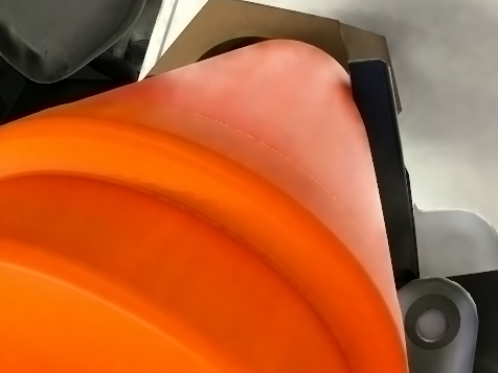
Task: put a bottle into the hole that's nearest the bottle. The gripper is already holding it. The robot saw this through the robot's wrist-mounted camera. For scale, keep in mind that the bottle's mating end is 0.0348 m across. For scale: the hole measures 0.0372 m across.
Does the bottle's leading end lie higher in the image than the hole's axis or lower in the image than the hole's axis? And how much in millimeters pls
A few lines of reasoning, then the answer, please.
Leading end at (282, 117), hole at (252, 115)
Gap along the axis ≈ 6.5 mm
Pushed straight in, it lands at (285, 112)
Its miss has a component of 3.7 px up in the image
Scale that way ≈ 4.17 px/mm
Offset = 3.7 / 4.17 = 0.9 mm
Final answer: higher, 0.9 mm

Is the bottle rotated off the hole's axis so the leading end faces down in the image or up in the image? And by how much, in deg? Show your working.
Leading end at (282, 117)
50 mm back along its center line: (236, 196)
If it were straight, that would be at (238, 190)
The difference has a component of 6.5 px down in the image
At about 7.5 px/mm, that's 6.5 / 7.5 = 0.9 mm
Its tail end leans asin(0.9 / 50) = 1° that way, so its leading end points up in the image
Final answer: up, 1°
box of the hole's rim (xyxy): [178, 36, 330, 189]
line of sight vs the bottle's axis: 13°
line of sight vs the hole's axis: 14°
